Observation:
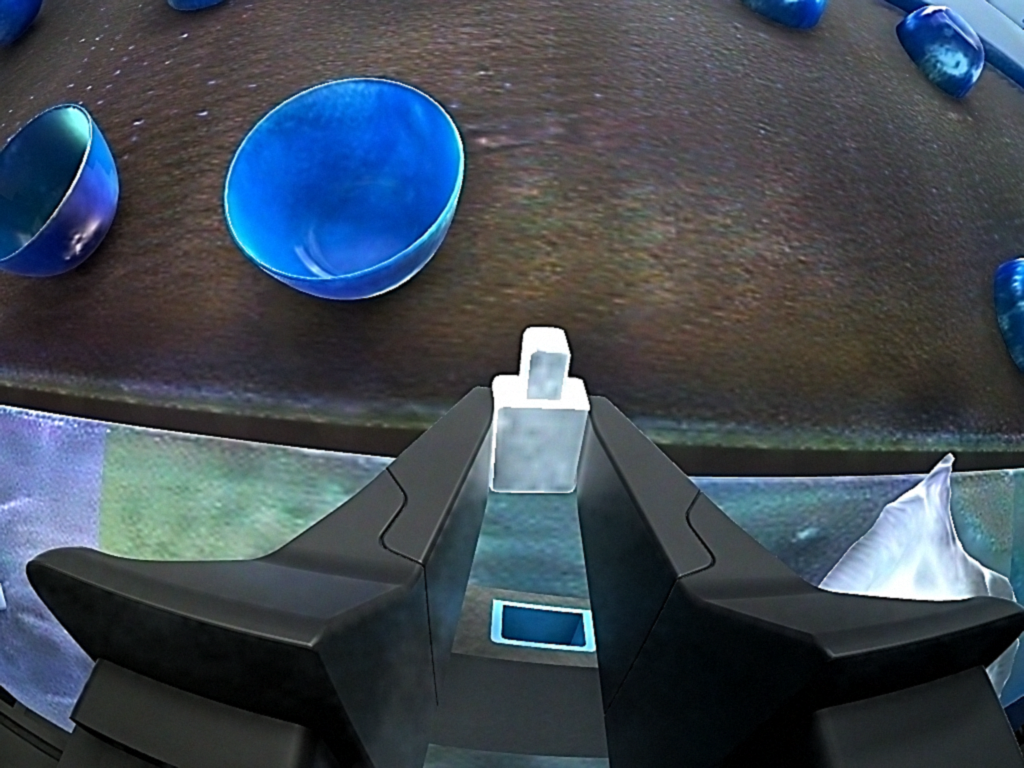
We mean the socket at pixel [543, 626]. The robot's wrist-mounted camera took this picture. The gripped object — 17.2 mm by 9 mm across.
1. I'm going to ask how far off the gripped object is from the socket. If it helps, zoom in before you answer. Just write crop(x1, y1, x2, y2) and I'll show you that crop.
crop(160, 210, 670, 720)
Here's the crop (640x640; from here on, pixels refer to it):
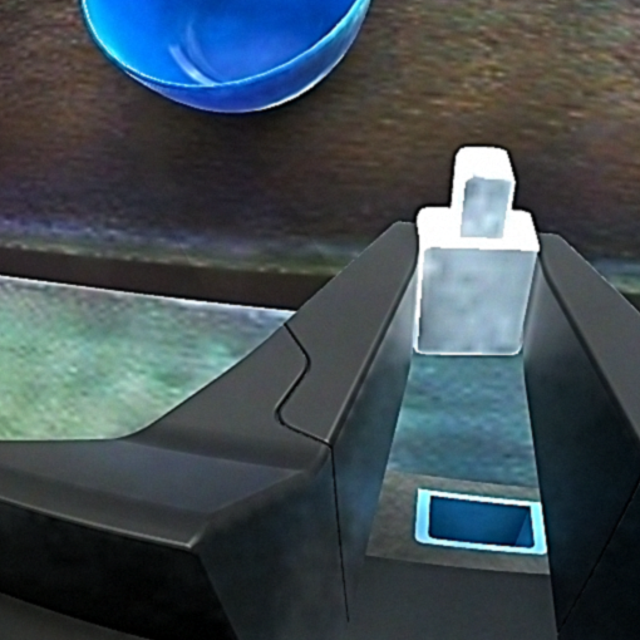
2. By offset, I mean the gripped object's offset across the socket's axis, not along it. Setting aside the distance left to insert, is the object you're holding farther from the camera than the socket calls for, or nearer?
Farther
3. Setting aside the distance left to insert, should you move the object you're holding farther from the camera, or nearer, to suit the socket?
Nearer
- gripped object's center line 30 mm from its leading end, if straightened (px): (503, 162)
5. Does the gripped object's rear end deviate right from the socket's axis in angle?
no
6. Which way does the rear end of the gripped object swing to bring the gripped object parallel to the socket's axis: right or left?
right
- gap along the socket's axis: 29.3 mm
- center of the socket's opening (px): (481, 522)
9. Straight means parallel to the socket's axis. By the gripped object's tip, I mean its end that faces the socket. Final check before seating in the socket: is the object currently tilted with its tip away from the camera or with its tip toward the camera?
It is tilted with its tip 11.1° away from the camera.
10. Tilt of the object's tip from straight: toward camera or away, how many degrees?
Away, 11.1°
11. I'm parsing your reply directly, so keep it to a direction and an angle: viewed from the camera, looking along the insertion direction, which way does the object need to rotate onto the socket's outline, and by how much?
clockwise 4.8°
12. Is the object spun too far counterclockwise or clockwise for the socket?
Counterclockwise
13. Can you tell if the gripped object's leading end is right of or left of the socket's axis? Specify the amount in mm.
left, 10.6 mm
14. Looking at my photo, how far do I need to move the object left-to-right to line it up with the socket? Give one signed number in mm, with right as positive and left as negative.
+10.6 mm
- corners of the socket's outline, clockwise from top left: (430, 495), (530, 506), (534, 548), (428, 537)
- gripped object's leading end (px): (465, 337)
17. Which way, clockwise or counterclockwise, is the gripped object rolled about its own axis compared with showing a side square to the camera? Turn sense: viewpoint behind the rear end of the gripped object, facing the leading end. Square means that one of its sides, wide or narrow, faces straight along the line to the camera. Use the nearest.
counterclockwise
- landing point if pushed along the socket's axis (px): (435, 464)
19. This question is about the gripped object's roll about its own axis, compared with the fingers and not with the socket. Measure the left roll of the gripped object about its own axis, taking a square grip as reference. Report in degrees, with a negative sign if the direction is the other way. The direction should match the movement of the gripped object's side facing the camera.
-4.7
